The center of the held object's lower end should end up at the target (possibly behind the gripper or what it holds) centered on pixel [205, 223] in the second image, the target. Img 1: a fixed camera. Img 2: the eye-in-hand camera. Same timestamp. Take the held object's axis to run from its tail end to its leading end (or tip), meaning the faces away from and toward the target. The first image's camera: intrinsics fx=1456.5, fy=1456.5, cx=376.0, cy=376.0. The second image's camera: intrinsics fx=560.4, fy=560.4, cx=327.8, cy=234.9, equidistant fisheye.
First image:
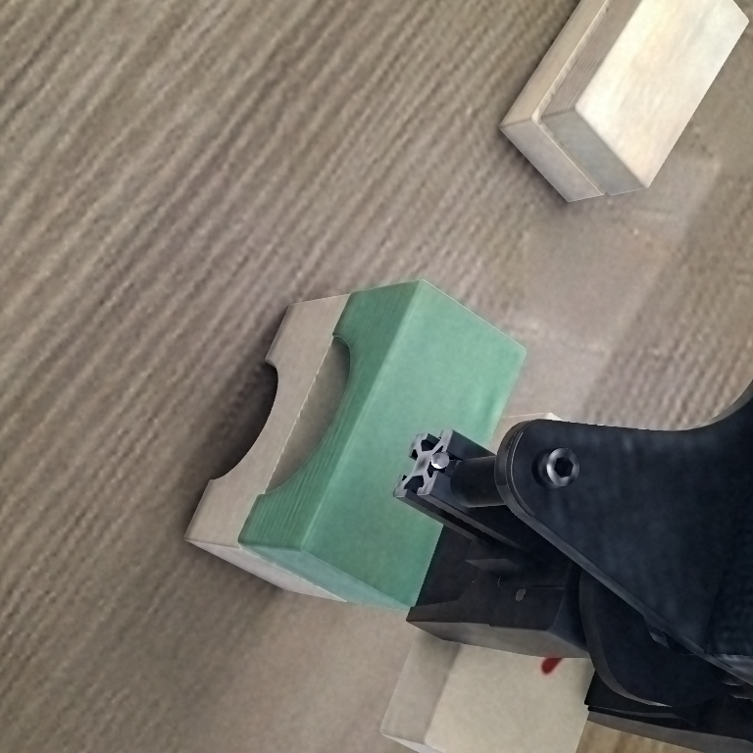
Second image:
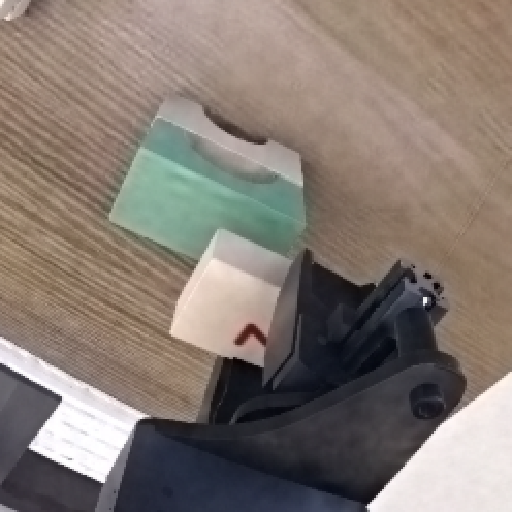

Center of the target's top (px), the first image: [421, 444]
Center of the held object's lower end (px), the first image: [502, 602]
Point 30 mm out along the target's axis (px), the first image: [510, 446]
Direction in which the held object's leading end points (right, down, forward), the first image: [-0.50, 0.08, 0.86]
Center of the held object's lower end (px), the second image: [293, 306]
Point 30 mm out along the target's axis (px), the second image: [196, 277]
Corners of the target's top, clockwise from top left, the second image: [139, 146], [308, 225], [264, 291], [105, 221]
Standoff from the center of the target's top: 35.7 mm
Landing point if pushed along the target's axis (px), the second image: [287, 240]
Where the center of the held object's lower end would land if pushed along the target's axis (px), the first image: [396, 584]
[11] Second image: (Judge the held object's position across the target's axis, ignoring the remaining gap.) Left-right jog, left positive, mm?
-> 27.9 mm
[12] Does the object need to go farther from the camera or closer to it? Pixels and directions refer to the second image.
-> Closer to the camera, by 5.0 mm.
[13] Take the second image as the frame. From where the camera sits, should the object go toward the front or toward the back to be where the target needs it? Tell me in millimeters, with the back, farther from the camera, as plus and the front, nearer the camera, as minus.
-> -5.0 mm
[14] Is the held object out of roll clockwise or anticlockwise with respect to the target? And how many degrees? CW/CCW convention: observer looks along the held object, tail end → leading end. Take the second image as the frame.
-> 0 degrees
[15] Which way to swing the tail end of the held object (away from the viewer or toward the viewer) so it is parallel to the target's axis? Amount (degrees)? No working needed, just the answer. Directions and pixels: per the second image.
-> Toward, 1 degree
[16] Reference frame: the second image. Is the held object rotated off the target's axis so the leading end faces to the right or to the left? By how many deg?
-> Right, 3 degrees
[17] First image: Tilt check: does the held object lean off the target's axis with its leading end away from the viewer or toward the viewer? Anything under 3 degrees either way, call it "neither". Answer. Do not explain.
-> neither
